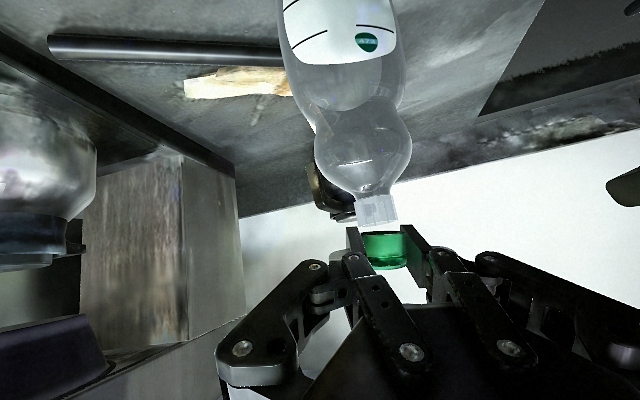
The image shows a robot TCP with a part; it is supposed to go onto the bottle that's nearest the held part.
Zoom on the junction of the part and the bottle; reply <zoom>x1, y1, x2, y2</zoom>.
<zoom>330, 200, 430, 300</zoom>
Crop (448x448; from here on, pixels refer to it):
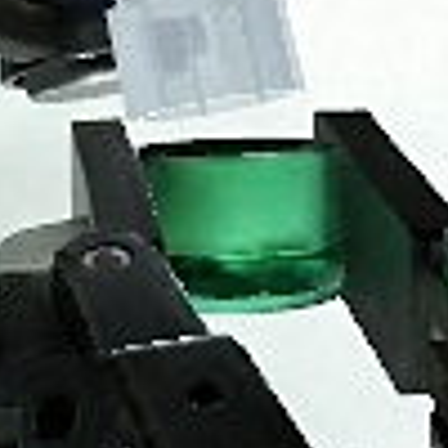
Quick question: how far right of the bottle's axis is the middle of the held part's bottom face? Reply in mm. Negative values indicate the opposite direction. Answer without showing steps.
-0.3
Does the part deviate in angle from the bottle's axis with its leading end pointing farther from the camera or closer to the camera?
Closer
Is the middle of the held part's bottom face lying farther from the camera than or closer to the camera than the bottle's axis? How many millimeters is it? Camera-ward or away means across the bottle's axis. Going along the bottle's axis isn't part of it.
Unclear from this view: somewhere between 25.0 mm closer and 4.0 mm farther. I'd look again from closer, or from another side.
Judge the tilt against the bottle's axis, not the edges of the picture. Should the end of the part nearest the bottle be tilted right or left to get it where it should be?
left
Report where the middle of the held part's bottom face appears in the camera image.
[223, 145]
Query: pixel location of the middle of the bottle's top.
[217, 107]
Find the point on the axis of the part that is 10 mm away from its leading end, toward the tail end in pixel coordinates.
[227, 219]
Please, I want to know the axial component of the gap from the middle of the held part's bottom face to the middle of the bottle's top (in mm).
5.5
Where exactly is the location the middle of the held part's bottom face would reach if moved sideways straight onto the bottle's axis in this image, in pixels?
[225, 146]
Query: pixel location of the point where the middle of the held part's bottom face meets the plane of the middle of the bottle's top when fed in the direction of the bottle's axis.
[214, 106]
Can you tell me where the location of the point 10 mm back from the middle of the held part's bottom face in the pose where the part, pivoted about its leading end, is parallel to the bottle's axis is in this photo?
[238, 218]
